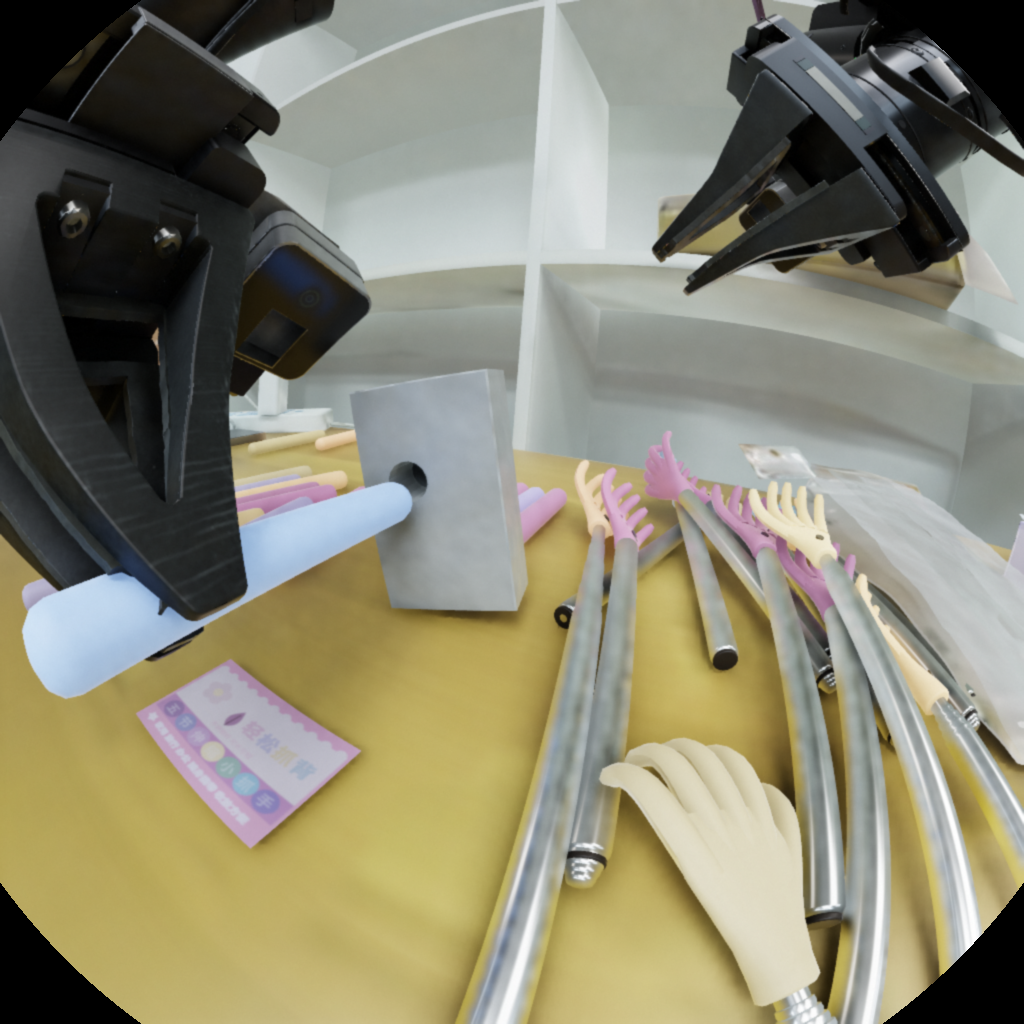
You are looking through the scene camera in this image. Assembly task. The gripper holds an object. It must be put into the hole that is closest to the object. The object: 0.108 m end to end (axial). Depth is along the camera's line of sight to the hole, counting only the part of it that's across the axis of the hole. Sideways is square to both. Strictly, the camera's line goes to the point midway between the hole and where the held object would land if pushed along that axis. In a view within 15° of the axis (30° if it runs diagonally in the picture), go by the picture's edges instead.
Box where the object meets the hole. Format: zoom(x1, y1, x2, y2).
zoom(290, 420, 440, 570)
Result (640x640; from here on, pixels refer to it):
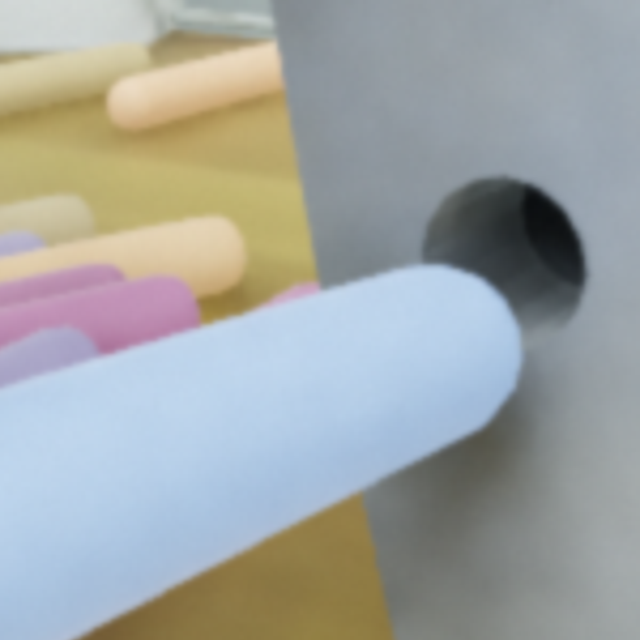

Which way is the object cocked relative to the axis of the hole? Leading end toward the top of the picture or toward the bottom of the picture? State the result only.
Down

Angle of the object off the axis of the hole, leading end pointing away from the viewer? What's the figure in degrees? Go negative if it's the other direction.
4.1

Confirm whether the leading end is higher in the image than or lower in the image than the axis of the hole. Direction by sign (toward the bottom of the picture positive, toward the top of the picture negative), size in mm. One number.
3

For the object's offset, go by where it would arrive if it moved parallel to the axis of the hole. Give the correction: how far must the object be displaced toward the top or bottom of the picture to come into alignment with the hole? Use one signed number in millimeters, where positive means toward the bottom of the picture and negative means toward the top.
-3 mm

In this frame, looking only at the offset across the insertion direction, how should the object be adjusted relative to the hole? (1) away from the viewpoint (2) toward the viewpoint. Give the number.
2

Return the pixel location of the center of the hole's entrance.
(502, 264)

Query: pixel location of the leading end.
(452, 345)

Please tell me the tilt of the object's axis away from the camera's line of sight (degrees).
27.7°

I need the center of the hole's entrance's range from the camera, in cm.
14.0 cm

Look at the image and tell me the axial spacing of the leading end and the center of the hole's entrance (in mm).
8 mm

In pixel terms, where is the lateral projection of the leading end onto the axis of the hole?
(456, 290)

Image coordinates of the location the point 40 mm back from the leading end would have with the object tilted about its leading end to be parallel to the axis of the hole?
(128, 550)

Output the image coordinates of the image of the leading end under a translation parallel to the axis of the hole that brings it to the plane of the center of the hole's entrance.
(497, 317)
